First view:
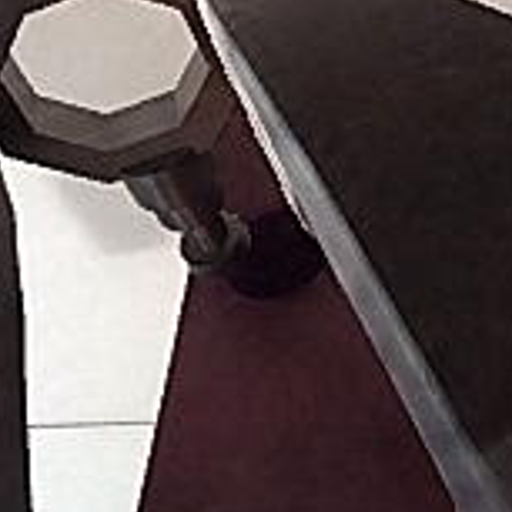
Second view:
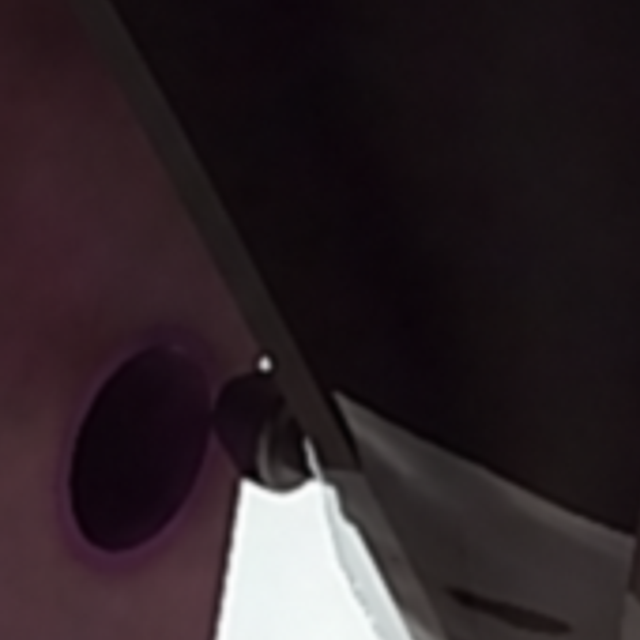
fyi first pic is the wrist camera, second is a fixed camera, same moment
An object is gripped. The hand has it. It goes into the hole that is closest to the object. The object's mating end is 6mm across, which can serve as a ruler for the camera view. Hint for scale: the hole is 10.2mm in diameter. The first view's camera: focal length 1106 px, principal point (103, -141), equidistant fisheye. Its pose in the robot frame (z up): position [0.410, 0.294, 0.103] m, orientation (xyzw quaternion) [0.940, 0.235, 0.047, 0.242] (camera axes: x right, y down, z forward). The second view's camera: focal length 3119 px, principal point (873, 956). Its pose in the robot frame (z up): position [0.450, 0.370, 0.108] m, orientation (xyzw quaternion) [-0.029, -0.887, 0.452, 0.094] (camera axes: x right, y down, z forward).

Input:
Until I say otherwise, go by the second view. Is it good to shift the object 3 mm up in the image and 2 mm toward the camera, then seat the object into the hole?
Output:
Not yet. That move goes the wrong way. Shift the object 3 mm down in the image and 2 mm toward the camera. Then guide it straight in.
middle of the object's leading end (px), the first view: (228, 266)
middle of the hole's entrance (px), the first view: (277, 252)
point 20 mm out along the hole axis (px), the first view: (190, 100)
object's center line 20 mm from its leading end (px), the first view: (136, 111)
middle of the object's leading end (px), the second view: (229, 406)
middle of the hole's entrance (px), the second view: (142, 449)
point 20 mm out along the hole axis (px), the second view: (492, 595)
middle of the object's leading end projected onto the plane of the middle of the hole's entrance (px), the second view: (196, 392)
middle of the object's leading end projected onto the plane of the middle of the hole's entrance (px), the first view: (236, 278)
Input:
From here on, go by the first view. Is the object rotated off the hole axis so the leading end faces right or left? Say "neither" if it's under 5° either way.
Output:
neither
